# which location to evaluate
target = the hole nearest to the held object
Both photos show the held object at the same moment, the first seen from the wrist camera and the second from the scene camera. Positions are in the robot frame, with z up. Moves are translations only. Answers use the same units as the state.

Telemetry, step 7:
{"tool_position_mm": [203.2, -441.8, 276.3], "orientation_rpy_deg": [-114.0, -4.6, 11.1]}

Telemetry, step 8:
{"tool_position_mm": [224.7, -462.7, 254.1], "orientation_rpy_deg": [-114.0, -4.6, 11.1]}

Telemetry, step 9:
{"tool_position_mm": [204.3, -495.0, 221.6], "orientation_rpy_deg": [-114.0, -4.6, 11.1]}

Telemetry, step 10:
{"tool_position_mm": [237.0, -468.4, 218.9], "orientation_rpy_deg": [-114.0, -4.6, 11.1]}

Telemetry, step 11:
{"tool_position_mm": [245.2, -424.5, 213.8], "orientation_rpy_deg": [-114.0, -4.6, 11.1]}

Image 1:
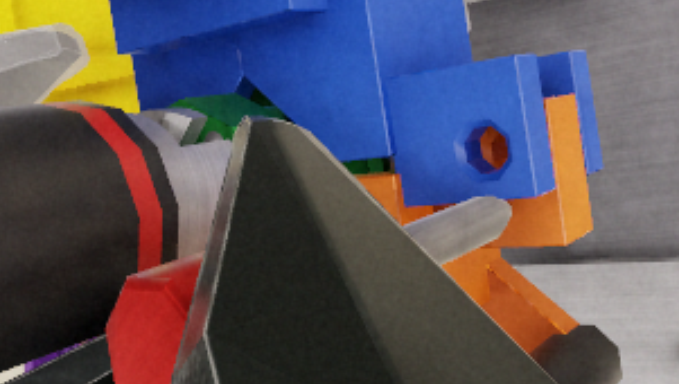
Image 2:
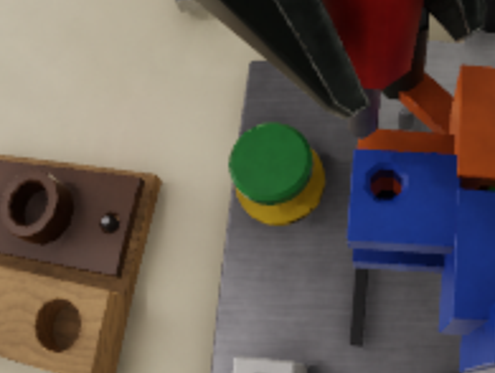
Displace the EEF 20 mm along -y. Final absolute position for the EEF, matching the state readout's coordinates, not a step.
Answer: [245.2, -444.5, 213.8]
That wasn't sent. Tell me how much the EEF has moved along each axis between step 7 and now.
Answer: [42.0, 17.3, -62.5]
